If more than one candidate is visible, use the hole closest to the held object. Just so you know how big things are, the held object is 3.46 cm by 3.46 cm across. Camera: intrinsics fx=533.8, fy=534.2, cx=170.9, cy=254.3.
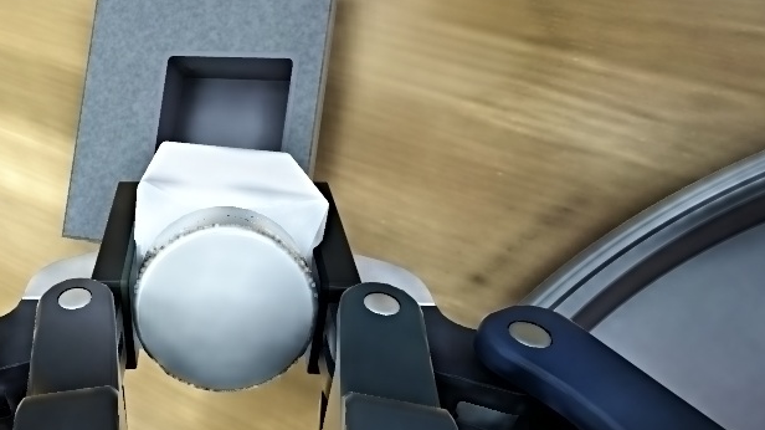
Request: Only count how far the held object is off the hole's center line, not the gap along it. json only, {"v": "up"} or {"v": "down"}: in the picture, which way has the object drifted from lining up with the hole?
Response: {"v": "down"}
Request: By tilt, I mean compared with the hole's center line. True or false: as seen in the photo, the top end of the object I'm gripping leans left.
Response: False
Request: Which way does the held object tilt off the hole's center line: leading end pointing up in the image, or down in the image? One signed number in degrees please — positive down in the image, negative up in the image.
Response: -24
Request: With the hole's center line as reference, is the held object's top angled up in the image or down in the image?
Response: Down
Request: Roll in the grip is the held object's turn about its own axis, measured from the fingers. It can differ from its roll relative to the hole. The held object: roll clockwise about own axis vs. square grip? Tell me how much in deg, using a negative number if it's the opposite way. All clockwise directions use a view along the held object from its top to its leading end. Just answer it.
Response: 6
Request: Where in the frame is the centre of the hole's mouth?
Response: (220, 119)
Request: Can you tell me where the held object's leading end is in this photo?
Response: (218, 209)
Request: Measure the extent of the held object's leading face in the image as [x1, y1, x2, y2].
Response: [151, 140, 291, 273]
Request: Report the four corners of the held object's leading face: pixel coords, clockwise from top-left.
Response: (161, 140), (291, 152), (271, 273), (151, 261)
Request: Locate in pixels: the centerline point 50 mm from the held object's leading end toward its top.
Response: (222, 280)
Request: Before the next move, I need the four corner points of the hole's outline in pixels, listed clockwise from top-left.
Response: (168, 55), (293, 58), (275, 189), (150, 177)
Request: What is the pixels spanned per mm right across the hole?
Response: 3.1
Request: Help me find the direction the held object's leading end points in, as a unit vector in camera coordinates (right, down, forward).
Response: [0.07, -0.35, 0.93]
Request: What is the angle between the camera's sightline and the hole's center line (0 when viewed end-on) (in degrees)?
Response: 21°
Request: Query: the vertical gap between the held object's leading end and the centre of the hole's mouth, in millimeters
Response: 19.6 mm
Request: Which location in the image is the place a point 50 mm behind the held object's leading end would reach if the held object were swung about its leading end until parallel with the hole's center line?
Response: (164, 170)
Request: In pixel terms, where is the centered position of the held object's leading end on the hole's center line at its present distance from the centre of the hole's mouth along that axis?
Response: (206, 98)
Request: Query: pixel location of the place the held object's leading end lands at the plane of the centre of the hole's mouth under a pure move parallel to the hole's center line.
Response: (231, 218)
